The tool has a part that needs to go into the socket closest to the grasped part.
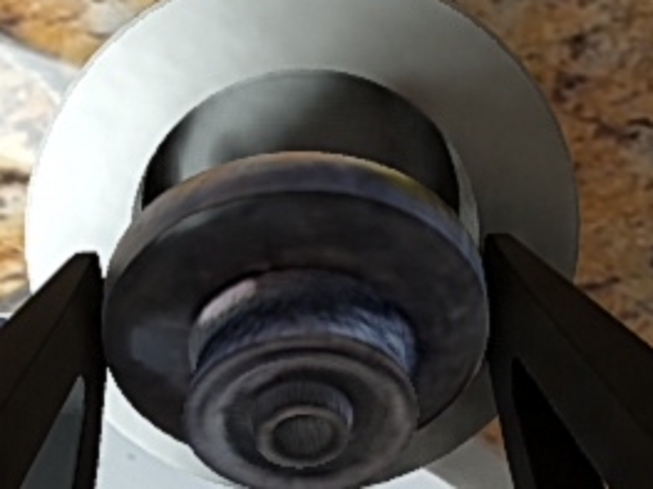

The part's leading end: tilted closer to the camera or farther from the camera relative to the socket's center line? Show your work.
Leading end at [294, 304]
10 mm back along its center line: [298, 368]
If it were straight, that would be at [297, 343]
The difference has a component of 27.4 px farther from the camera
At about 7.83 px/mm, that's 27.4 / 7.83 = 3.5 mm
Its rear end leans asin(3.5 / 10) = 20° that way, so its leading end points closer to the camera
Answer: Closer

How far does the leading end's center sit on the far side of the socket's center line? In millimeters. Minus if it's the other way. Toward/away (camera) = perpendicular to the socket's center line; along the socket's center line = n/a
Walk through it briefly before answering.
Leading end at [294, 304], socket at [305, 240]
Gap along the axis ≈ 11.7 mm
Pushed straight in, it lands at [292, 267]
Its miss has a component of 26.1 px farther from the camera
Scale that way ≈ 6.61 px/mm
Offset = 26.1 / 6.61 = 3.9 mm
Answer: +3.9
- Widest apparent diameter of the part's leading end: 380 px
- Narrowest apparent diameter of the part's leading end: 278 px
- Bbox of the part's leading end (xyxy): [104, 151, 483, 429]
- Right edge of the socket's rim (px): [478, 222]
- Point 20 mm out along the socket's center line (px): [312, 304]
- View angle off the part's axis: 47 degrees
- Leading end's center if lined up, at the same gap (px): [309, 274]
